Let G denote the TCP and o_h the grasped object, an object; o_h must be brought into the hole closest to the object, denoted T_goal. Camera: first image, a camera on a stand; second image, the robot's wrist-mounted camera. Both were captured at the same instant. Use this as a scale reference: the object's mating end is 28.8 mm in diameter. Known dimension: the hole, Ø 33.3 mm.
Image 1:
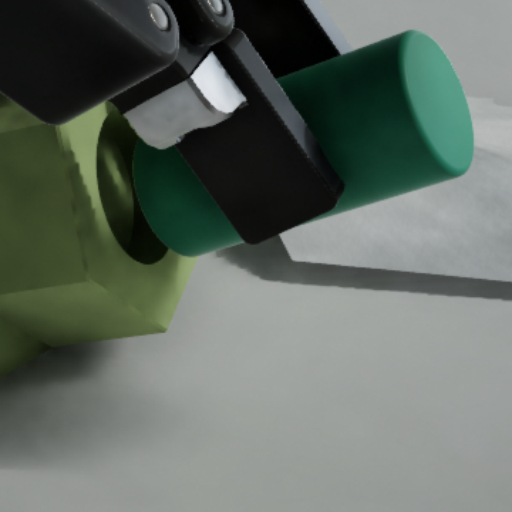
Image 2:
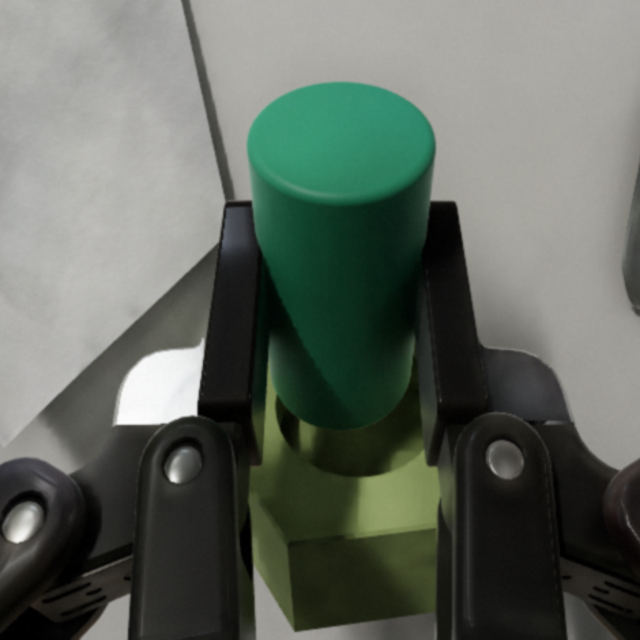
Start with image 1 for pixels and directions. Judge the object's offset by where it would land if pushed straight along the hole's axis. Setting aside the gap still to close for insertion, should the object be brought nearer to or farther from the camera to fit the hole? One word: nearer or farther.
nearer

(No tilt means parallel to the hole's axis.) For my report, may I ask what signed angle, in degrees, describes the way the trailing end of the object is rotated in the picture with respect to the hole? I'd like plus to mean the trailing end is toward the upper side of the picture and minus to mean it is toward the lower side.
+7°

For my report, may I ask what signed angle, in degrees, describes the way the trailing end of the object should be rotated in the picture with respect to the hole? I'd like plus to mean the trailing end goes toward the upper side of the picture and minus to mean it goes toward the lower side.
-7°

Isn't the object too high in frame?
No

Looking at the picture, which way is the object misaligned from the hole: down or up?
Down

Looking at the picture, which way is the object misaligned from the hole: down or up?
Down

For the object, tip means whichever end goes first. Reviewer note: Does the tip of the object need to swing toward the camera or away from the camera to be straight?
The tip needs to swing 4° toward the camera.

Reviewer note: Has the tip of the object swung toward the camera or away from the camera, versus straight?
The tip has swung 4° away from the camera.

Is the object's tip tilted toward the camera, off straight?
No.
